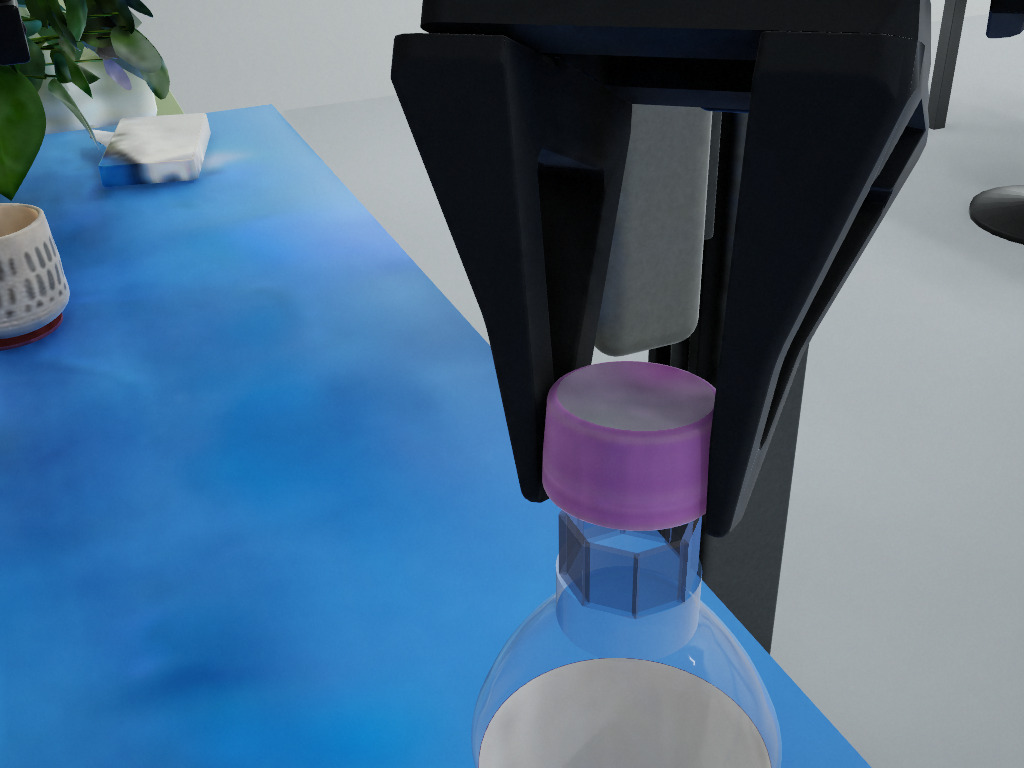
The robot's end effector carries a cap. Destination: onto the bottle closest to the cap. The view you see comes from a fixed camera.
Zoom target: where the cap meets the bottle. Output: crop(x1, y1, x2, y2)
crop(500, 320, 800, 620)
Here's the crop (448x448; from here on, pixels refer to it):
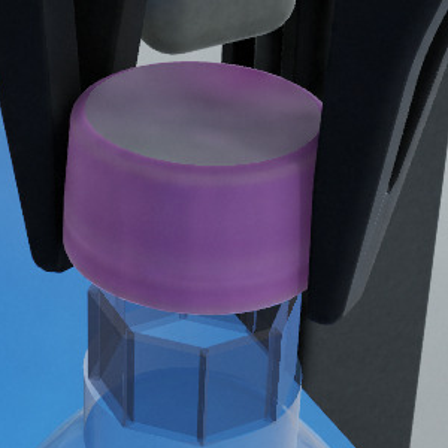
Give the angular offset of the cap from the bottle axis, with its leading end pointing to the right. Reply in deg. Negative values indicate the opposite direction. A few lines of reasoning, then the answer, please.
Leading end at (194, 244)
10 mm back along its center line: (199, 166)
If it were straight, that would be at (197, 170)
The difference has a component of 1.8 px to the right
At about 9.0 px/mm, that's 1.8 / 9.0 = 0.2 mm
Its back end leans asin(0.2 / 10) = 1° that way, so its leading end points to the left
Answer: -1
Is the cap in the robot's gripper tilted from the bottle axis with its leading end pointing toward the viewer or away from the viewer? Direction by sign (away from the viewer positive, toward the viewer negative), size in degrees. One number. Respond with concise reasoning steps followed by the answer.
If it were straight, the cap would be seen about 55° from end-on
It's seen about 60° from end-on
Its back end leans 60 - 55 = 5° away from the viewer, so its leading end points toward the viewer
Answer: -5
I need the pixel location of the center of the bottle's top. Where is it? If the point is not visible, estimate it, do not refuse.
(194, 288)
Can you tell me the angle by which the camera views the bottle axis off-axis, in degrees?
53°
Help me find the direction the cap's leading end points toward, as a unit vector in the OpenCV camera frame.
[0.00, 0.90, 0.43]
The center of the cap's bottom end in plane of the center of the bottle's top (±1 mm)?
No
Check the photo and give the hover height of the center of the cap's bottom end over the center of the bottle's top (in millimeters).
6.0 mm
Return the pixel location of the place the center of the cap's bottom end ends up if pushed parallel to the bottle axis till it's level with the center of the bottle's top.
(193, 286)
